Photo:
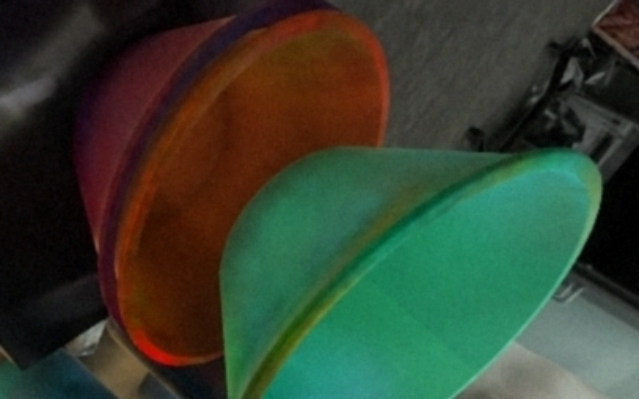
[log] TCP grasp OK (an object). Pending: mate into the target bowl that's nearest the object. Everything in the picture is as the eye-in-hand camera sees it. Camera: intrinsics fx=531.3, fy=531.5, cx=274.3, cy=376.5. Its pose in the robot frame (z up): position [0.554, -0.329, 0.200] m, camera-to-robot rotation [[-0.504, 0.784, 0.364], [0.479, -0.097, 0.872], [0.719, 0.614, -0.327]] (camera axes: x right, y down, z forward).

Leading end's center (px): (303, 238)
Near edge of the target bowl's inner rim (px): (174, 152)
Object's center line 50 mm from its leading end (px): (403, 344)
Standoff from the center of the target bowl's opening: 13.3 mm
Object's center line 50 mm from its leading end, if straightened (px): (429, 328)
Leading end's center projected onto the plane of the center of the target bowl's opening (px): (273, 216)
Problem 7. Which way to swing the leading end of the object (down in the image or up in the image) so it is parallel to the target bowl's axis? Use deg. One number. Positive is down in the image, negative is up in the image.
9
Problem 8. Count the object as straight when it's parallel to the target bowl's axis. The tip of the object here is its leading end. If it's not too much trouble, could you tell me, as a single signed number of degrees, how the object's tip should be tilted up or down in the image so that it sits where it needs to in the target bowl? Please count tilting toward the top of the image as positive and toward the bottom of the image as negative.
-9°
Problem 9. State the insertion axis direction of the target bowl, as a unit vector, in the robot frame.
[0.00, 0.00, -1.00]
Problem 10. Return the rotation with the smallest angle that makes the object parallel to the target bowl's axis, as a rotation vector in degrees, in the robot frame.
[-12, -7, 0]
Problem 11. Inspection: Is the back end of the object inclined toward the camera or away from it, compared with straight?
The back end is inclined 11° toward the camera.
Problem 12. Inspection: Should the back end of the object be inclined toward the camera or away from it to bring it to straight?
The back end should be inclined 11° away from the camera.
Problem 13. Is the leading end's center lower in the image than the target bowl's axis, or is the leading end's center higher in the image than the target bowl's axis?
Higher
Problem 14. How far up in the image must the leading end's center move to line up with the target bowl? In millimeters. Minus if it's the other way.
-1.5
